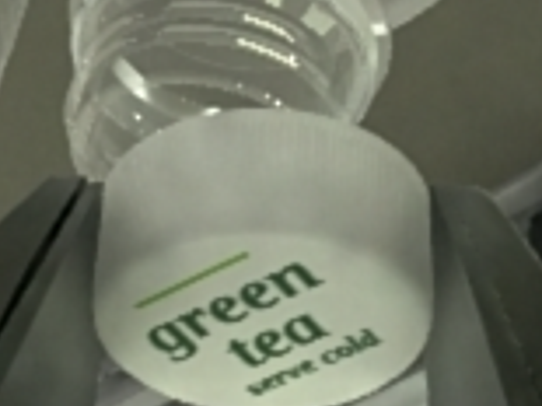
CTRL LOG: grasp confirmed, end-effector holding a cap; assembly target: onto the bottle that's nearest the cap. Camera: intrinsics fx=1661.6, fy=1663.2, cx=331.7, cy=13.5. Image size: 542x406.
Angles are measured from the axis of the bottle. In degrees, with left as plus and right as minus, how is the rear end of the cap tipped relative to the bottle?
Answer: -6.5°
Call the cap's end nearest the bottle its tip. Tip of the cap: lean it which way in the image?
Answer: Right
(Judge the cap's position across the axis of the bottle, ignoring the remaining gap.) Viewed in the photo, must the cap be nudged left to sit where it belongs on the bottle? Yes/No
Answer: Yes
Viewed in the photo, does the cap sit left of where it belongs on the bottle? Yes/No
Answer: No
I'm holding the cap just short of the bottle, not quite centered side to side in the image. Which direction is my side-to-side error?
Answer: Rightward.
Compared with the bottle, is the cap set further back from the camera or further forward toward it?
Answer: Further back
